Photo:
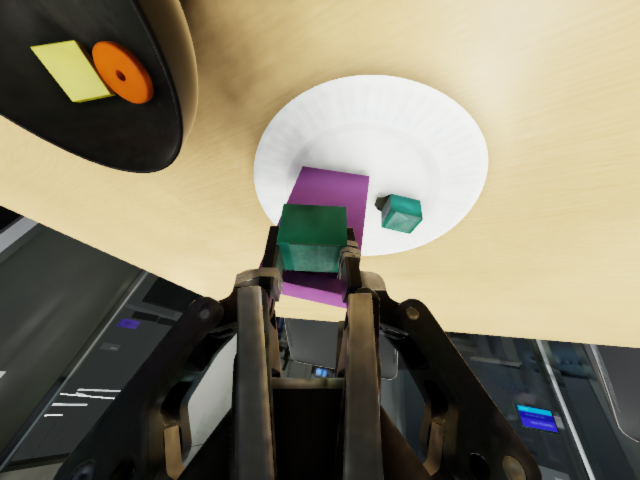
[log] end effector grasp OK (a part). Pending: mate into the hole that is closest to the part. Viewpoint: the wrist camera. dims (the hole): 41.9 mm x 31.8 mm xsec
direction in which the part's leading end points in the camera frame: [-0.03, 0.51, 0.86]
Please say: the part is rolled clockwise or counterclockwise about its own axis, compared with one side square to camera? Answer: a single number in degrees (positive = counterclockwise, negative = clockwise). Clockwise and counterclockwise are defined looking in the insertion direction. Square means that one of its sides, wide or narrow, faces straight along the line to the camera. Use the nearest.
-3
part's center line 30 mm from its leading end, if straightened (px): (312, 229)
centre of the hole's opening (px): (313, 254)
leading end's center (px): (313, 254)
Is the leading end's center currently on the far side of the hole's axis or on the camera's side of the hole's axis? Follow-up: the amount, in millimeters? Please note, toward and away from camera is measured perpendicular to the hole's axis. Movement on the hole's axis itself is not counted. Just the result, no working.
camera's side, 2 mm
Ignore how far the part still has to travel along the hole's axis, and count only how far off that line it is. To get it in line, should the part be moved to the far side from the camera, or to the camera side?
To the far side from the camera, 2 mm.
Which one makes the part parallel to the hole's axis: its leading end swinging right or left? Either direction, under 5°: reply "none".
none
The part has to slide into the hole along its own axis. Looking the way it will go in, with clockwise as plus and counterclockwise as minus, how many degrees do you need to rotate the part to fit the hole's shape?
+10°
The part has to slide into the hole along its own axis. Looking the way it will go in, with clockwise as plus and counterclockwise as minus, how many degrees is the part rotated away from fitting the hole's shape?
-10°
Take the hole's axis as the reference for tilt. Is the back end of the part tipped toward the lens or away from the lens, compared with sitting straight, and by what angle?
Toward the lens, 4°
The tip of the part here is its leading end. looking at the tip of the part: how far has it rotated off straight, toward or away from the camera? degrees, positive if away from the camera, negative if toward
+4°
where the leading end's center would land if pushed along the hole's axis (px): (313, 256)
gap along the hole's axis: 3 mm
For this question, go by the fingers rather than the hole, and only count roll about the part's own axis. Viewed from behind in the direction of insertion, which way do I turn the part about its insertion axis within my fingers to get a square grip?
Anticlockwise
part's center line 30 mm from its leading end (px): (313, 232)
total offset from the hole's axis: 2 mm
